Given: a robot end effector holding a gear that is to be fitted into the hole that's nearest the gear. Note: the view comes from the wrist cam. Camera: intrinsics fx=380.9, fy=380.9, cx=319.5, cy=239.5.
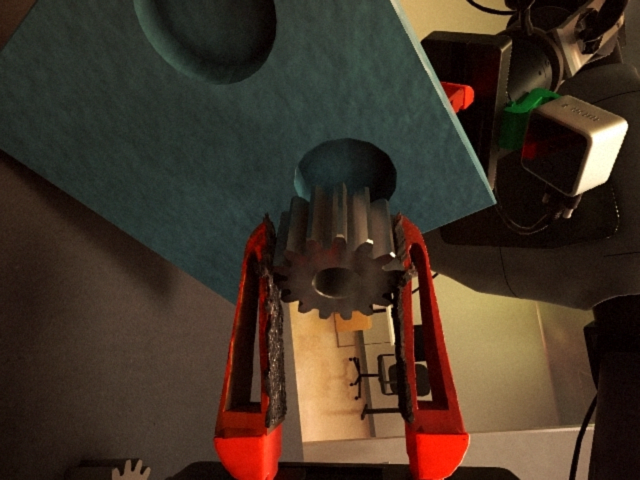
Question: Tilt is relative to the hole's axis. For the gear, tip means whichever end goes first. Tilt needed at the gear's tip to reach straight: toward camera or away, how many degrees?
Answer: Toward, 2°

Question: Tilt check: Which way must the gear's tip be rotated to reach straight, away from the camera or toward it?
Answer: The tip must be rotated 2° toward the camera.

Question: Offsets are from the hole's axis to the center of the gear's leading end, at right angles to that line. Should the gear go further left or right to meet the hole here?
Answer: right

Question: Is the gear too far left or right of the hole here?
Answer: left

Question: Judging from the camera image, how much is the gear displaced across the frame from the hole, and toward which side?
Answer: 3 mm toward the left

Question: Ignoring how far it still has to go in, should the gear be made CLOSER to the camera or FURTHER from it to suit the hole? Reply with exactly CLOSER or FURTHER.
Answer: FURTHER
